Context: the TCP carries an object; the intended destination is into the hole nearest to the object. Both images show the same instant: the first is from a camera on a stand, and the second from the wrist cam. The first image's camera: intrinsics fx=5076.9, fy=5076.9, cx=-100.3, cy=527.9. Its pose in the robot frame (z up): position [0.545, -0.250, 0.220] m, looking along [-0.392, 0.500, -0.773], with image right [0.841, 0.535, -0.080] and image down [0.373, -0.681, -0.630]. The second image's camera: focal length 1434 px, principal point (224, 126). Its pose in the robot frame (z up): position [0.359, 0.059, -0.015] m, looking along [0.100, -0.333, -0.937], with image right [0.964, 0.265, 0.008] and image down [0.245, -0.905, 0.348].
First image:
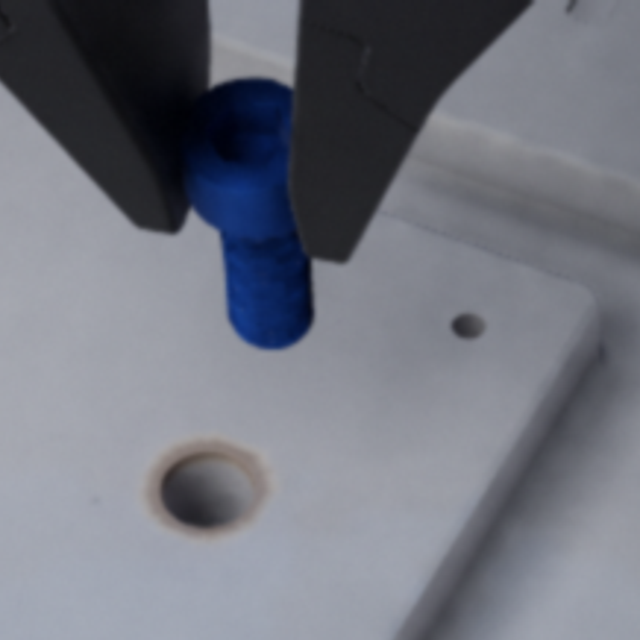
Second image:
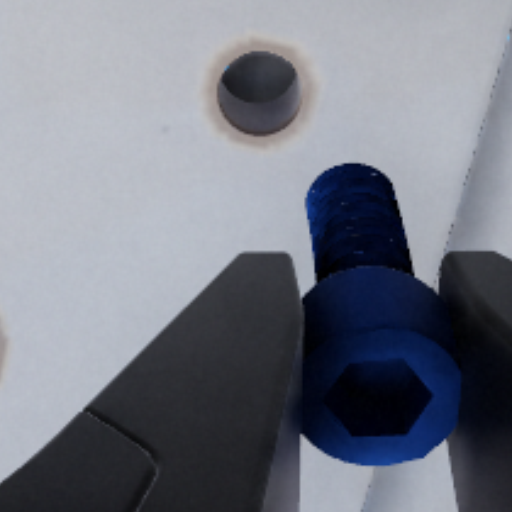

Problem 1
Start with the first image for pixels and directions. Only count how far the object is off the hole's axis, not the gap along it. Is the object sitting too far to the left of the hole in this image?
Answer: No
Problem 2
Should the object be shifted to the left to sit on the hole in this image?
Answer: Yes
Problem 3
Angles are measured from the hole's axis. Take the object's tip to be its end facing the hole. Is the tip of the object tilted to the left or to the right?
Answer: The tip is tilted to the right.
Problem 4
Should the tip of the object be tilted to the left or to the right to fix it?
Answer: The tip should be tilted to the left.
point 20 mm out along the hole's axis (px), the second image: (266, 164)
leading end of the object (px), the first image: (271, 315)
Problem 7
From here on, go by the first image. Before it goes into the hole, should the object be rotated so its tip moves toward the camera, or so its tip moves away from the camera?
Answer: It should be rotated so its tip moves toward the camera.
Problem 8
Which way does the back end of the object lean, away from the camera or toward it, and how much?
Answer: Toward the camera, 6.1 degrees.
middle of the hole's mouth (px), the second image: (259, 94)
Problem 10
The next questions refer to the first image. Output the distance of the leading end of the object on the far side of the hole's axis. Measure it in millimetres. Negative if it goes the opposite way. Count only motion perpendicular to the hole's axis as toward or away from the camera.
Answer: -2
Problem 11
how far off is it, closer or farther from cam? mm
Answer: closer, 2 mm
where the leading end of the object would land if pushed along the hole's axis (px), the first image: (278, 504)
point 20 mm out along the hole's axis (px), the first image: (200, 352)
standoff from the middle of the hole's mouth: 27 mm
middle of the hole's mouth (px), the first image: (207, 488)
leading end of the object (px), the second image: (350, 199)
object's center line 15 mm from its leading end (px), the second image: (364, 294)
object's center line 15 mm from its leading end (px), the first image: (259, 218)
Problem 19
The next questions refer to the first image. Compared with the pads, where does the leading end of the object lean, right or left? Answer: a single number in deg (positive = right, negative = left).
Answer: +1.2
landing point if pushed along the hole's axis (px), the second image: (327, 96)
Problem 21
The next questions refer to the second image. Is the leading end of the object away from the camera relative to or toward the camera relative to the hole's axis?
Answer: away
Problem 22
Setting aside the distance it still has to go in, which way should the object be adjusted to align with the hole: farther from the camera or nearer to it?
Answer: Nearer
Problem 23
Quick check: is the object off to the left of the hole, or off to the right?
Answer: It's off to the right.
